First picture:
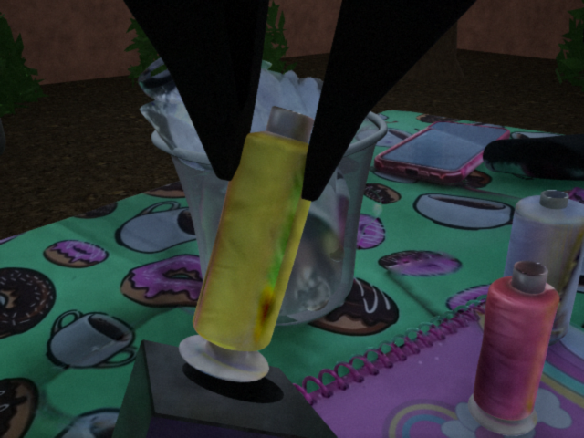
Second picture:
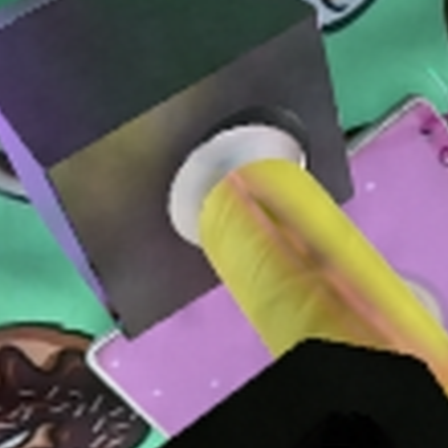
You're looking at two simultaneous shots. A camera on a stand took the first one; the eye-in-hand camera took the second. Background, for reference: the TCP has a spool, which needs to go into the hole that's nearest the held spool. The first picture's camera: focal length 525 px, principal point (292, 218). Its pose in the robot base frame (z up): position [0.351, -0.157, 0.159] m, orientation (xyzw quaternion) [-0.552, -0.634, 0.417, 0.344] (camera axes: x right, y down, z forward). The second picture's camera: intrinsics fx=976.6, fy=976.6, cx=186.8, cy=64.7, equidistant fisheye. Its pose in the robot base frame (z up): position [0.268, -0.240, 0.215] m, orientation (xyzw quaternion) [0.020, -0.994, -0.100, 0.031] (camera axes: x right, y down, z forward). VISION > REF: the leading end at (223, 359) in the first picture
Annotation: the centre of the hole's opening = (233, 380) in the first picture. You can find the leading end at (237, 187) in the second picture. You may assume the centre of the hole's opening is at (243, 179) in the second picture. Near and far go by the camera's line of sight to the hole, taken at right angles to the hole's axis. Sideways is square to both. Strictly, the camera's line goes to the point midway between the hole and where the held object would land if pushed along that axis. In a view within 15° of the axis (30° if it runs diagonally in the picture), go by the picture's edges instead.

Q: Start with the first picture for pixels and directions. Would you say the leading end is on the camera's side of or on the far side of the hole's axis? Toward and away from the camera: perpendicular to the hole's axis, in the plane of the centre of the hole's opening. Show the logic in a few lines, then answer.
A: The first picture: leading end at (223, 359), hole at (233, 380)
The second picture: leading end at (237, 187), hole at (243, 179)
Let g be the gap along the axis, d the offset away from the first picture's camera, and s the offset to the right in the first picture
s ≈ -3.9 mm
In the first picture it looks 4.1 mm out along the axis: 0.96 g + 0.29 d = 4.1
In the second picture it looks 1.5 mm across the axis (down is positive): -0.79 d + 0.61 s = 1.5
Solving: g = 5.8 mm, d = -4.9 mm
Answer: Camera's side

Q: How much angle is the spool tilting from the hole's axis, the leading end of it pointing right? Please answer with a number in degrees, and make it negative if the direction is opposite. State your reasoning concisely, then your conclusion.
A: Leading end at (223, 359)
50 mm back along its center line: (278, 166)
If it were straight, that would be at (281, 168)
The difference has a component of 3.4 px left
At about 4.09 px/mm, that's 3.4 / 4.09 = 0.8 mm
Its rear end leans asin(0.8 / 50) = 1° that way, so its leading end points right
Answer: 1

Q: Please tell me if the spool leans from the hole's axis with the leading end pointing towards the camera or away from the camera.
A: Away
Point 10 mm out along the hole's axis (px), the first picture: (244, 343)
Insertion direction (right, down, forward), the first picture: [-0.29, 0.96, -0.02]
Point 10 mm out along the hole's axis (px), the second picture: (277, 212)
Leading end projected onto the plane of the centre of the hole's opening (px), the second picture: (217, 168)
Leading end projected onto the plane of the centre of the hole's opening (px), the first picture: (216, 381)
